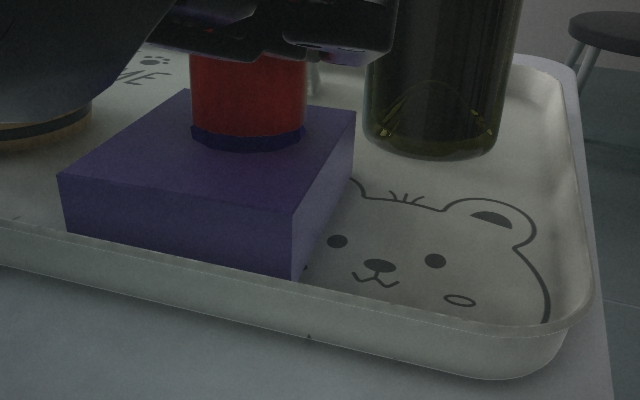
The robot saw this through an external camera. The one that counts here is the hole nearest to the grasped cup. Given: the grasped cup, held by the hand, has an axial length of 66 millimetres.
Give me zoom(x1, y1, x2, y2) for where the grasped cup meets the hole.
zoom(150, 0, 390, 240)
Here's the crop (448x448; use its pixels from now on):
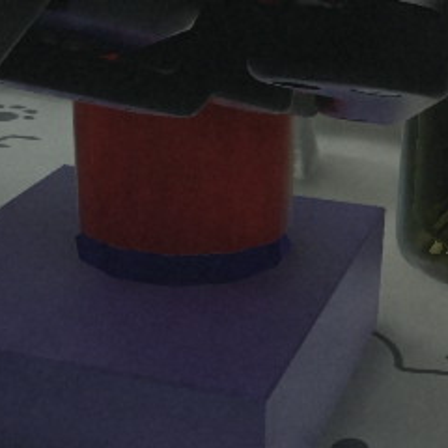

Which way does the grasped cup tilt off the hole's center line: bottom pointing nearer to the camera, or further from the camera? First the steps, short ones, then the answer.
If it were straight, the grasped cup would be seen about 68° from end-on
It's seen about 73° from end-on
Its top leans 73 - 68 = 5° further from the camera, so its bottom points nearer to the camera
Answer: Nearer

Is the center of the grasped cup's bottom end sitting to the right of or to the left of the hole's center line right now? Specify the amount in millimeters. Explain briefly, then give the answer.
Bottom at (184, 221), hole at (184, 241)
Gap along the axis ≈ 3.7 mm
Pushed straight in, it lands at (185, 237)
Its miss has a component of 0.9 px to the right
Scale that way ≈ 4.72 px/mm
Offset = 0.9 / 4.72 = 0.2 mm
Answer: 0.2 mm right
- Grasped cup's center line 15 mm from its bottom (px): (184, 151)
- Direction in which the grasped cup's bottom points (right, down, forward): [-0.04, 0.91, 0.42]
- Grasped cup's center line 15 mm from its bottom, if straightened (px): (183, 153)
